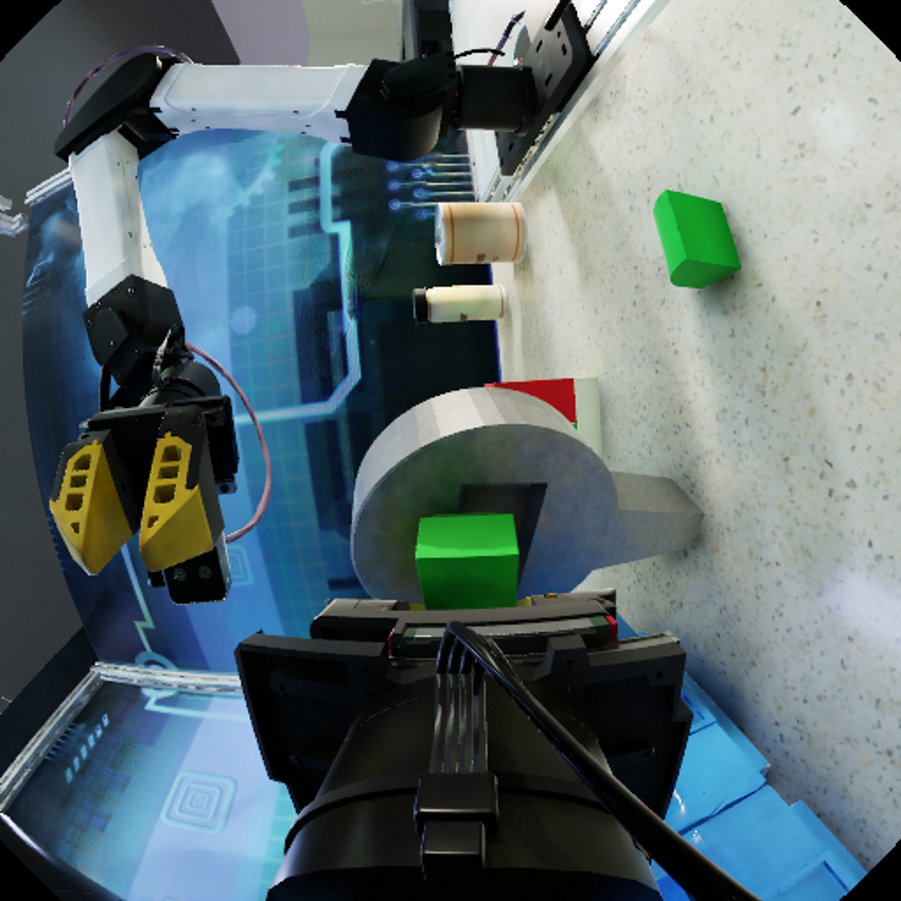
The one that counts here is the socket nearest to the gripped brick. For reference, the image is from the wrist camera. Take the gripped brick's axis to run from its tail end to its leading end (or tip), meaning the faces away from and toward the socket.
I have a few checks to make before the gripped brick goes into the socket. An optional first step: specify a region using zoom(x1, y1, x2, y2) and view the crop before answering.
zoom(340, 400, 630, 690)
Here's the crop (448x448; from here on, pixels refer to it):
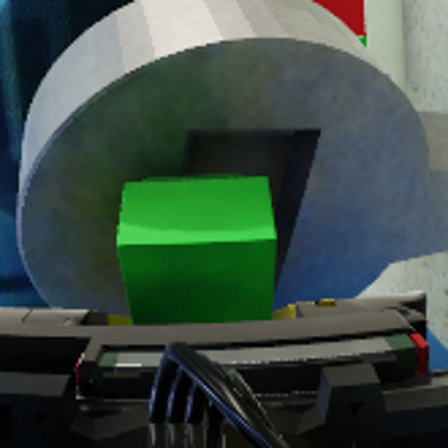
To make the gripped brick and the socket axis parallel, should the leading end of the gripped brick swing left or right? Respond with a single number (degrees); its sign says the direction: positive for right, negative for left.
-10
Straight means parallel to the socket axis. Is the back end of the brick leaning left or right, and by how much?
Left, 10°
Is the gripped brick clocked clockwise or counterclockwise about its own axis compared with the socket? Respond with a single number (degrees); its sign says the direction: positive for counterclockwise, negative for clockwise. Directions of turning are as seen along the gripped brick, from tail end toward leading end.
10
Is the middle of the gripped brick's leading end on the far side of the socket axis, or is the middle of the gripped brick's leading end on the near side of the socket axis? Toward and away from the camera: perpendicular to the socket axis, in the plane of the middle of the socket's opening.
Far side
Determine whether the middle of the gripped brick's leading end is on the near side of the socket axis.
No
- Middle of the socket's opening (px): (235, 232)
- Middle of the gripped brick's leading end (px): (201, 259)
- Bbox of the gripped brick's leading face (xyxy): [138, 171, 254, 326]
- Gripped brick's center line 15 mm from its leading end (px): (202, 305)
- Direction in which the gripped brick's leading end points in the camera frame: [0.02, -0.53, 0.85]
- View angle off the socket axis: 46°
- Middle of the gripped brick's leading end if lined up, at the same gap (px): (237, 240)
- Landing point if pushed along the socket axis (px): (199, 251)
